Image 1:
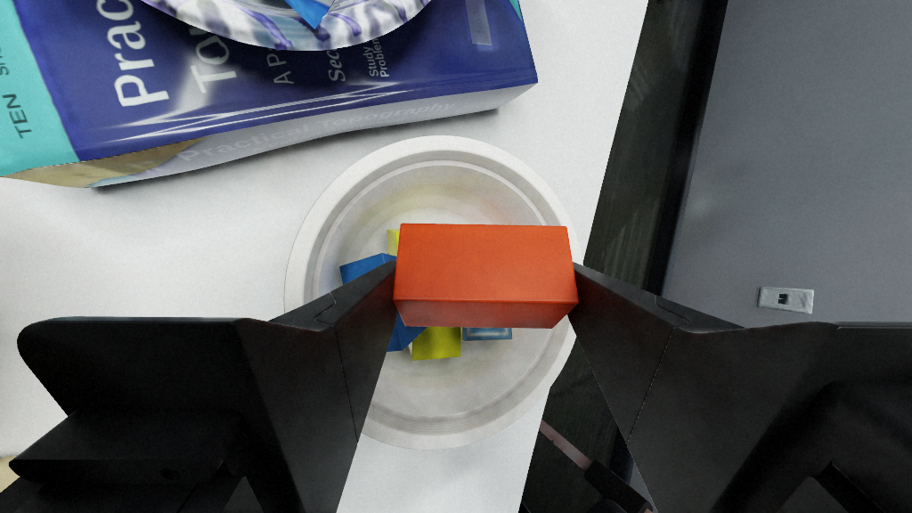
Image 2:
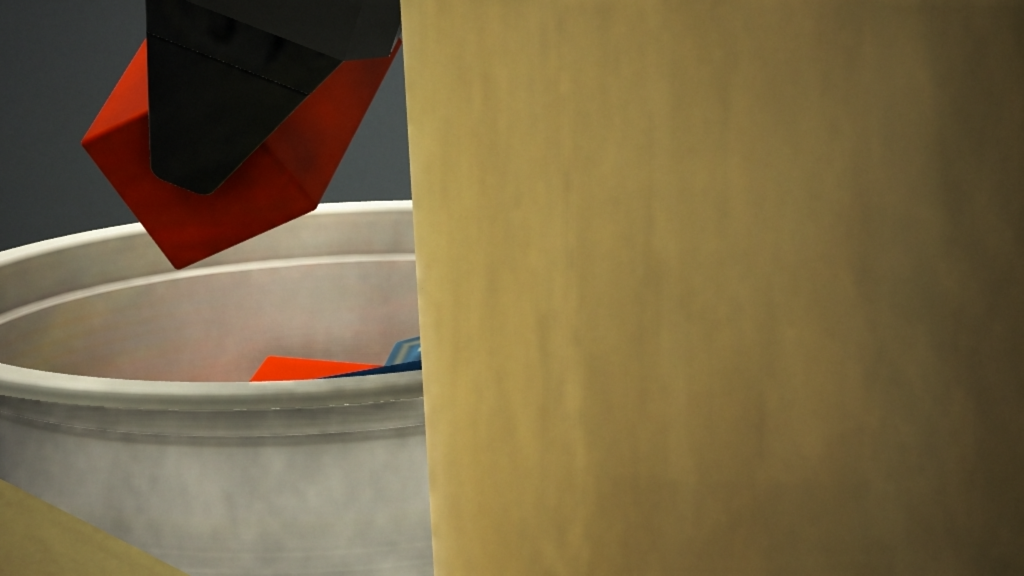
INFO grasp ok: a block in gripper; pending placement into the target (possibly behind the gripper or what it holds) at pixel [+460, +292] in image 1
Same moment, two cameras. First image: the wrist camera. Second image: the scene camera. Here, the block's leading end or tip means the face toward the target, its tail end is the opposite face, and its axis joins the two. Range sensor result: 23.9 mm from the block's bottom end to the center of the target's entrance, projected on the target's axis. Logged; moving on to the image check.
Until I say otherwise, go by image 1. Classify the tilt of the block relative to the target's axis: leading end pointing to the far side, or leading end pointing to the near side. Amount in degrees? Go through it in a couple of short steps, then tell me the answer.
Leading end at (478, 291)
20 mm back along its center line: (482, 274)
If it were straight, that would be at (501, 298)
The difference has a component of 20.8 px to the near side
At about 2.52 px/mm, that's 20.8 / 2.52 = 8.3 mm
Its tail end leans asin(8.3 / 20) = 25° that way, so its leading end points to the far side
Final answer: far side, 25 deg
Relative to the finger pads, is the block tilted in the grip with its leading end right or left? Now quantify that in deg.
0 deg
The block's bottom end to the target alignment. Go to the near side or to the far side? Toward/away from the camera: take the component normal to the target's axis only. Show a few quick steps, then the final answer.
Image 1: leading end at (478, 291), target at (460, 292)
Image 2: leading end at (293, 154), target at (321, 287)
Let g be the gap along the axis, d the offset away from image 1's camera, and s the offset downward in image 1
s ≈ -2.9 mm
In image 1 it looks 7.0 mm out along the axis: 0.37 g + 0.93 d + 0.02 s = 7.0
In image 2 it looks 23.5 mm out along the axis: 0.98 g + 0.17 d - 0.12 s = 23.5
Solving: g = 24.0 mm, d = -1.9 mm
Final answer: far side
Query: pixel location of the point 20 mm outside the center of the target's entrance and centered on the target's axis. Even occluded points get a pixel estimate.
(476, 297)
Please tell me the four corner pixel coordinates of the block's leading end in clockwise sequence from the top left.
(410, 257), (545, 259), (553, 329), (404, 326)
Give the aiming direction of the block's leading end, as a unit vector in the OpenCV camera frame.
[-0.01, 0.41, 0.91]
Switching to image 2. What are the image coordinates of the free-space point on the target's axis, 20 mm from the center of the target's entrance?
(314, 175)
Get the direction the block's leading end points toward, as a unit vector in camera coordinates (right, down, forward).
[0.52, 0.78, 0.36]
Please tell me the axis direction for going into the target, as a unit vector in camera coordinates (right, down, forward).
[0.05, 0.98, 0.21]
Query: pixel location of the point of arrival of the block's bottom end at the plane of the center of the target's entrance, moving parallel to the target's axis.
(301, 288)
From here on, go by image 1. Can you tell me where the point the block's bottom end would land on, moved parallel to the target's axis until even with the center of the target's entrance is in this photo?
(458, 285)
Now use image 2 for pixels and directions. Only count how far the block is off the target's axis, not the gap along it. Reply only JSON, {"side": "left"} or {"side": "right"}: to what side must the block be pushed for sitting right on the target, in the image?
{"side": "right"}
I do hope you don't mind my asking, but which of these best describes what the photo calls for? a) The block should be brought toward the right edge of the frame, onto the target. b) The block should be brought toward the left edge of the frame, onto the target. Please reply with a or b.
a
